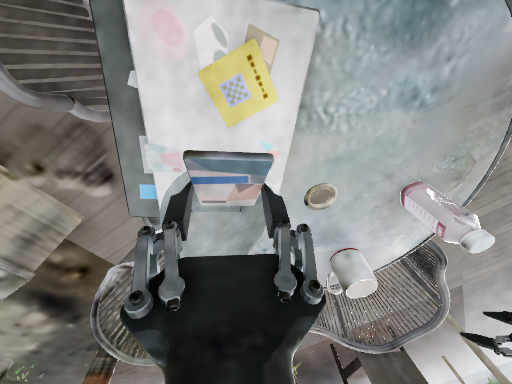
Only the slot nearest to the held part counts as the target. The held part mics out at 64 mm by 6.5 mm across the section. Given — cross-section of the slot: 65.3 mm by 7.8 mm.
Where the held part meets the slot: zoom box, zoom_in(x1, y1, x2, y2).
zoom_in(170, 100, 320, 250)
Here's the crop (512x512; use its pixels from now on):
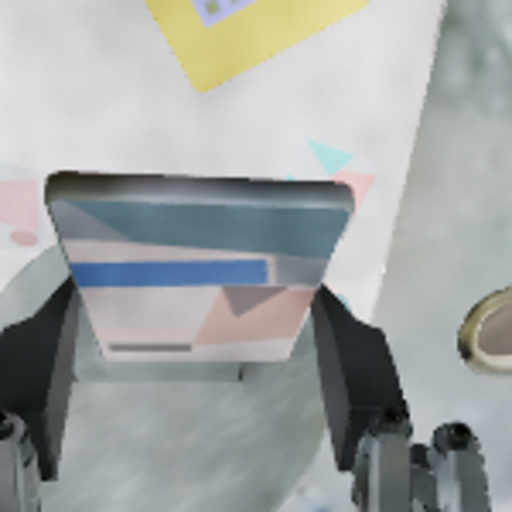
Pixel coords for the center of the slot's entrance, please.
(156, 371)
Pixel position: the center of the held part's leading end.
(196, 352)
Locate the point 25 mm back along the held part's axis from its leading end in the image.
(197, 328)
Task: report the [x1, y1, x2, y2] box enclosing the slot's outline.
[65, 361, 243, 381]
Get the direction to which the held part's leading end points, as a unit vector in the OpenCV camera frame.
[-0.15, 0.36, 0.92]
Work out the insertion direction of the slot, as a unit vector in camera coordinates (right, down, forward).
[-0.13, 0.39, 0.91]
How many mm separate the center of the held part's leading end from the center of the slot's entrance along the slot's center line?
Unclear at this size: about 11 to 38 mm. A closer look would help.
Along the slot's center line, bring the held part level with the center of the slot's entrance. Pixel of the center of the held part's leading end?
(196, 373)
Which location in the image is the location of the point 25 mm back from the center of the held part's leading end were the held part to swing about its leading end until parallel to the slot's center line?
(196, 326)
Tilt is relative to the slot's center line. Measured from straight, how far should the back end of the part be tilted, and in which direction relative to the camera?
1.5°, away from the camera
